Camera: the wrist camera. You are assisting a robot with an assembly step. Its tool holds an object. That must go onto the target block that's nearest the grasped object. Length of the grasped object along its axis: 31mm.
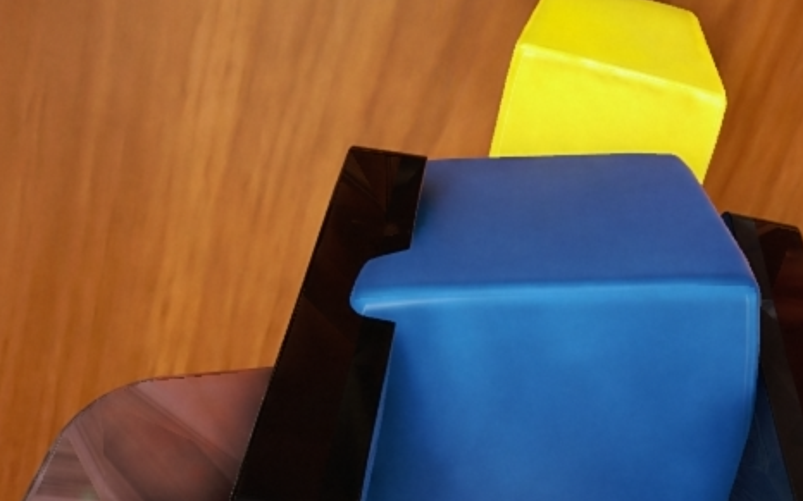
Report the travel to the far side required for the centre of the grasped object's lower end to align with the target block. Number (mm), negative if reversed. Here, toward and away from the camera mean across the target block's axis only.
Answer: -4

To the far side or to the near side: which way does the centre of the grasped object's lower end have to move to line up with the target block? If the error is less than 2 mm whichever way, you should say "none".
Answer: near side

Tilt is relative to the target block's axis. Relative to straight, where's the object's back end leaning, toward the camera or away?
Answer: It's leaning toward the camera.

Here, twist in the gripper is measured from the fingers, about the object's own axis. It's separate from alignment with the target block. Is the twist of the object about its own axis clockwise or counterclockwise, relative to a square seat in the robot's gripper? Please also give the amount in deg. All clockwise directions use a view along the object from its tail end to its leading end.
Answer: counterclockwise, 13 degrees

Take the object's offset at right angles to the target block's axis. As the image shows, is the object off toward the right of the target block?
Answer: No

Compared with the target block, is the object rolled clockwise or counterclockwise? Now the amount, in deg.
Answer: counterclockwise, 14 degrees

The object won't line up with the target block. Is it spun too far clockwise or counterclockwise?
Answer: It's spun 14° too far counterclockwise.

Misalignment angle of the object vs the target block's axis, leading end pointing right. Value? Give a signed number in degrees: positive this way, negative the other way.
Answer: -7

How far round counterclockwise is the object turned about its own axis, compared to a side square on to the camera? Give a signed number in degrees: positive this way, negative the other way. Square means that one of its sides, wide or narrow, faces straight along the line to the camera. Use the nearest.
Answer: -4
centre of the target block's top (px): (594,170)
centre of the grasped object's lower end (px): (539,284)
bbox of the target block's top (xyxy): [468, 41, 733, 290]
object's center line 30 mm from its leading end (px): (553,463)
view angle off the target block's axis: 21 degrees
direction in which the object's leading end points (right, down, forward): [-0.01, -0.31, 0.95]
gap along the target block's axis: 27 mm
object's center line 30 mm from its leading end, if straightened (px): (502,470)
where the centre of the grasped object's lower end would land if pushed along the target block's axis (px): (558,189)
